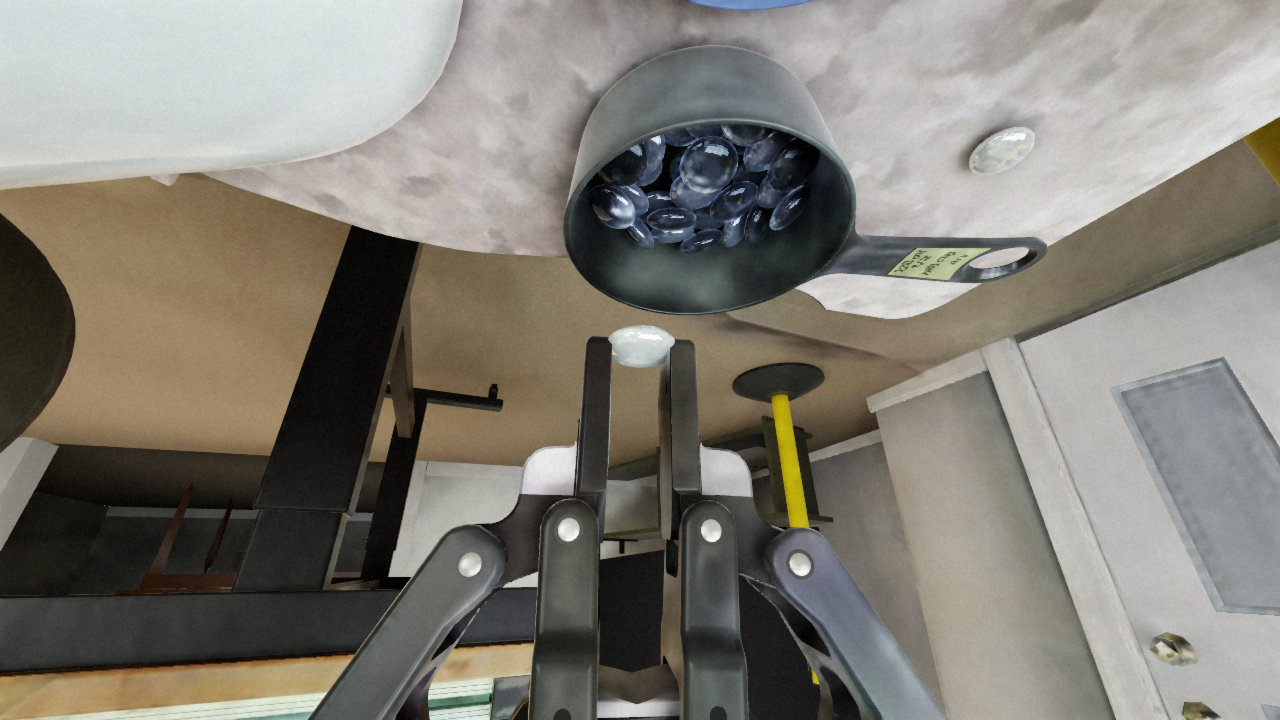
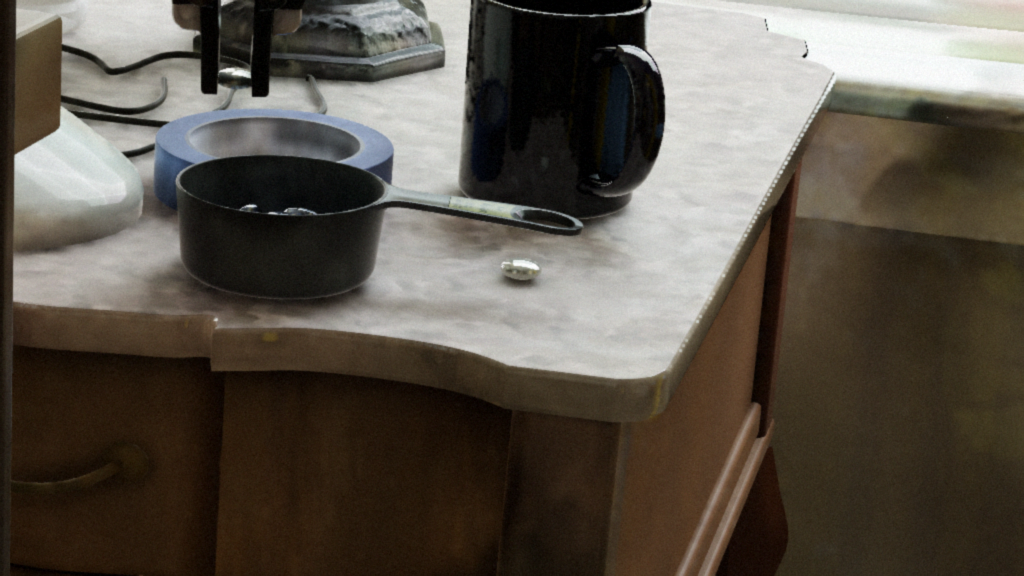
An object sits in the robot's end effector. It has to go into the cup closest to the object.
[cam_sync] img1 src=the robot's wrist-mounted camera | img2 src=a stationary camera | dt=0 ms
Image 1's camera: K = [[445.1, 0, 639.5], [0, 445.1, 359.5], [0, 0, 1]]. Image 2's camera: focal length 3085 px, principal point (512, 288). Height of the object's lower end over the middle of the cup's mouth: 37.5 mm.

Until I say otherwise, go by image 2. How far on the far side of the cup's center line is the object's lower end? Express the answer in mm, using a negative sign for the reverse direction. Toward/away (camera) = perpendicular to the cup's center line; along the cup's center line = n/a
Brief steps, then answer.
Image 2: leading end at (236, 87), cup at (282, 184)
Image 1: leading end at (640, 333), cup at (704, 243)
Let g be the gap along the axis, d the offset away from image 2's camera, and s the offset to the right in image 2
s ≈ -21.0 mm
In image 2 it looks 38.4 mm out along the axis: 0.96 g + 0.29 d = 38.4
In image 1 it looks 19.9 mm out along the axis: 0.77 g - 0.62 d + 0.16 s = 19.9
Solving: g = 37.3 mm, d = 8.8 mm
=> 8.8

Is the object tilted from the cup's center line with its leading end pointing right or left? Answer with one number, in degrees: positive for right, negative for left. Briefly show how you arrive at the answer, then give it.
Leading end at (236, 87)
10 mm back along its center line: (237, 64)
If it were straight, that would be at (237, 64)
The difference has a component of 0.3 px left
At about 2.46 px/mm, that's 0.3 / 2.46 = 0.1 mm
Its back end leans asin(0.1 / 10) = 1° that way, so its leading end points right
=> 1

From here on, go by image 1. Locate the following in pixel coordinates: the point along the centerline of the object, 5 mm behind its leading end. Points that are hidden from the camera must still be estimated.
(640, 351)

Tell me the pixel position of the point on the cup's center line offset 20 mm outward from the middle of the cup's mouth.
(709, 297)

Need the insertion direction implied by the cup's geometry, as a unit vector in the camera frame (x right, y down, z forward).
[-0.01, -0.90, 0.43]

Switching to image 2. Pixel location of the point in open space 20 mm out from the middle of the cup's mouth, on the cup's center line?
(285, 137)

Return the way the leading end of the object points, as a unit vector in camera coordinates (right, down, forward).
[-0.07, 0.95, 0.32]

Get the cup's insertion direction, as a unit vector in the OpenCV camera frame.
[-0.08, 0.95, 0.32]

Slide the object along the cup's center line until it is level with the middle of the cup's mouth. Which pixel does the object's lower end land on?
(231, 175)

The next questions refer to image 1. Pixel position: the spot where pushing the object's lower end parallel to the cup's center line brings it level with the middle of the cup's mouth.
(638, 220)

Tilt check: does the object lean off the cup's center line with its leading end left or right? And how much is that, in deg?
1 degree right

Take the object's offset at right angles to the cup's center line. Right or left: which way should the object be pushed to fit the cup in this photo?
It should be pushed to the right.

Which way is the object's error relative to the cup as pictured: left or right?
Left
